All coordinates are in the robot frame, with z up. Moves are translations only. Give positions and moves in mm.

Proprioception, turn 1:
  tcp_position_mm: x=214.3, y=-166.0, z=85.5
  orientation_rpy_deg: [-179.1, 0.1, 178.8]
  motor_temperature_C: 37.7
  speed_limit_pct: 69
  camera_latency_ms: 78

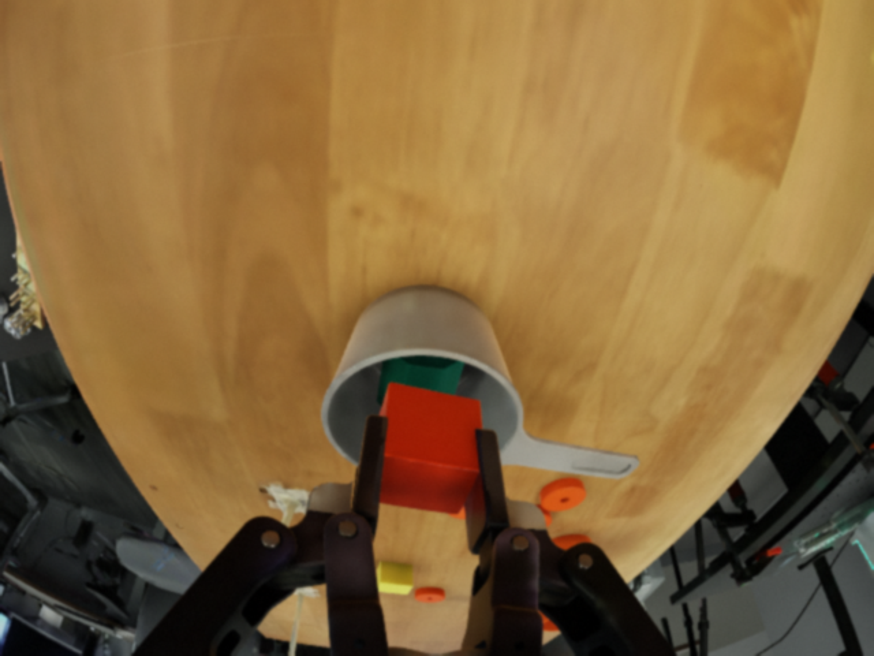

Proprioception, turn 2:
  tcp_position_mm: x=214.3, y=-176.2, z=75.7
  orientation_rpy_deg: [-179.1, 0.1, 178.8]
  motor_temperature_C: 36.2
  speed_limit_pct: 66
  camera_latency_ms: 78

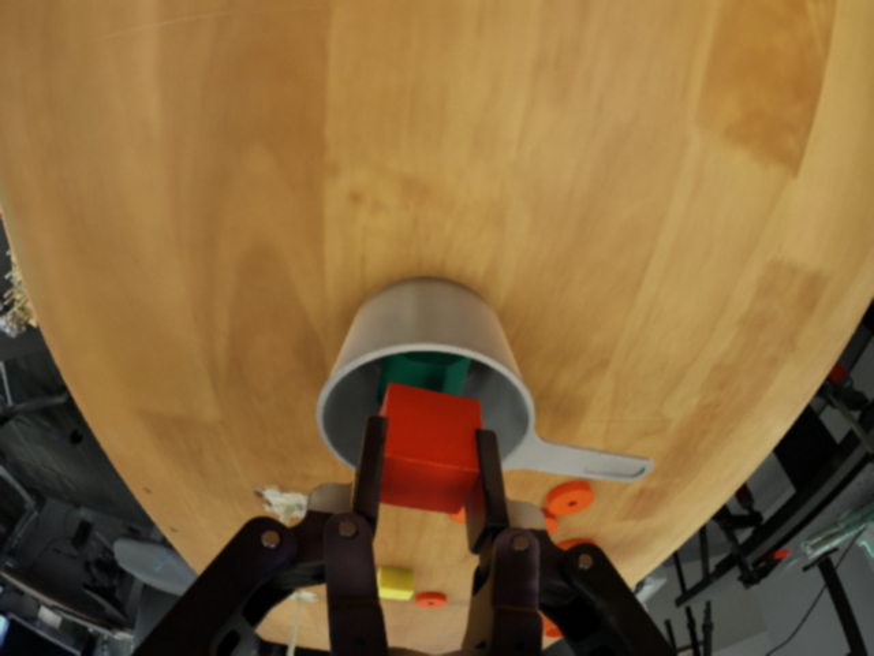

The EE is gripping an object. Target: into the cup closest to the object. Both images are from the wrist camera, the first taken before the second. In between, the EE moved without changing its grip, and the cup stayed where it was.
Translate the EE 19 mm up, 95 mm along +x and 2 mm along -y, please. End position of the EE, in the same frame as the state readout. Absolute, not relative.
x=309.3, y=-178.2, z=94.7
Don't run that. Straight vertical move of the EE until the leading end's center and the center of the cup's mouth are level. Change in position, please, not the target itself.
x=0.0, y=0.0, z=-1.1
